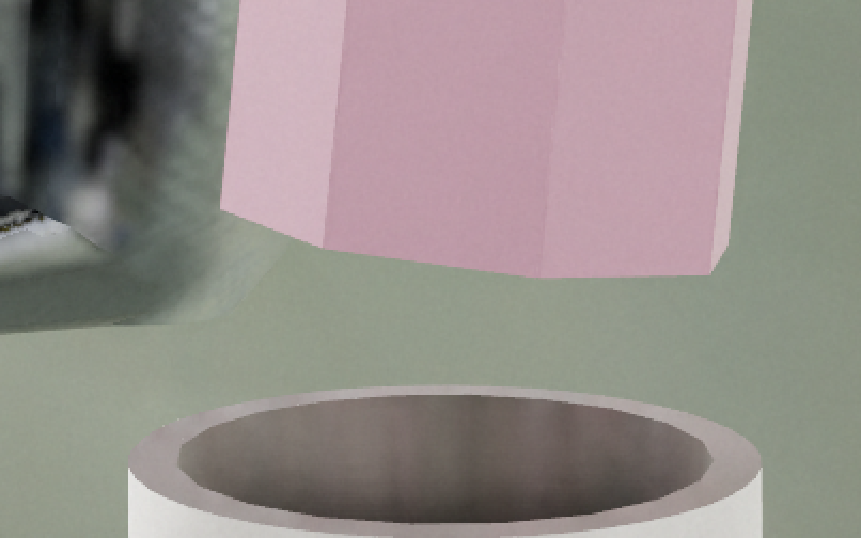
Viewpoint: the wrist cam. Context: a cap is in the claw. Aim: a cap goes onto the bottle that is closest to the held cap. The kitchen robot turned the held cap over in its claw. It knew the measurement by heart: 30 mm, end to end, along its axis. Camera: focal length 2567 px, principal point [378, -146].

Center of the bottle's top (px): [480, 228]
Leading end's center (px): [443, 452]
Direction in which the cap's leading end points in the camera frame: [0.00, -1.00, -0.01]
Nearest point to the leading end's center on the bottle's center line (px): [455, 483]
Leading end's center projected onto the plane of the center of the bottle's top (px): [467, 209]
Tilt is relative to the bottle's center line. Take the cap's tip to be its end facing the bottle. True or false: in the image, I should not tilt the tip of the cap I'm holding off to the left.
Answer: True
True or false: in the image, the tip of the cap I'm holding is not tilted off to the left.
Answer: False
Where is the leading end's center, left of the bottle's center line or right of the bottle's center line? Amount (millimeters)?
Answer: 1 mm left
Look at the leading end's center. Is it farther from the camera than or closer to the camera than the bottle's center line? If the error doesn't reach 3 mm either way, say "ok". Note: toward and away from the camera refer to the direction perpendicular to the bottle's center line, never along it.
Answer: Farther
